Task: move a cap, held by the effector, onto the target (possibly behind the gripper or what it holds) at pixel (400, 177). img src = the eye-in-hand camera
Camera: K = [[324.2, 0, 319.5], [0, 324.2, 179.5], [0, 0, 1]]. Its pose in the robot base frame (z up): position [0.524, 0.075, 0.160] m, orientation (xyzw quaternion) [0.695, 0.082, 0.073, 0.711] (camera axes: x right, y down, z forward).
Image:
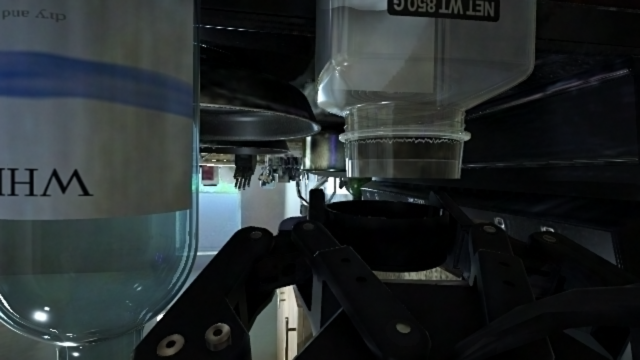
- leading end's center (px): (383, 207)
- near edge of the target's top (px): (402, 177)
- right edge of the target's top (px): (459, 178)
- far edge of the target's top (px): (399, 176)
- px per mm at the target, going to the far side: 0.1
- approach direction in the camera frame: [0.02, -1.00, -0.02]
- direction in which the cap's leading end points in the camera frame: [0.02, -1.00, -0.07]
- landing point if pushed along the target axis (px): (384, 177)
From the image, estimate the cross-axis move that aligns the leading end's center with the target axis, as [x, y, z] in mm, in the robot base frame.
[6.8, 2.4, 0.0]
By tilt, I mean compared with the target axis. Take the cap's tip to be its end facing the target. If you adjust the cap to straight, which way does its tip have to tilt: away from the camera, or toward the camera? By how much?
Away from the camera, 3 degrees
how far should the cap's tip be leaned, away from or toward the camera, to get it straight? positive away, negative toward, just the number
+3°
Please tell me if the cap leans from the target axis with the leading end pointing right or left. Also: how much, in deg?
right, 1 deg
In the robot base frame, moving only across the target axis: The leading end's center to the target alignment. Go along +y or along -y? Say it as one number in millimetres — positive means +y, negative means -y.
2.4
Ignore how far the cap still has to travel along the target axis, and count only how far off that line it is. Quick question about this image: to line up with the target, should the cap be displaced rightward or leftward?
It should be displaced rightward.
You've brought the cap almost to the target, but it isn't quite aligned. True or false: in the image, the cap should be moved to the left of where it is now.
False
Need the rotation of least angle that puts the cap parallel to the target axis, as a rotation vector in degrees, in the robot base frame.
[-3, 0, 0]
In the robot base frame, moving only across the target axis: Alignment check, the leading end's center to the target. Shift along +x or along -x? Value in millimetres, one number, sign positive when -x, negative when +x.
-6.8
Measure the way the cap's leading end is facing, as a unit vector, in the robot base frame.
[-0.01, 0.05, -1.00]
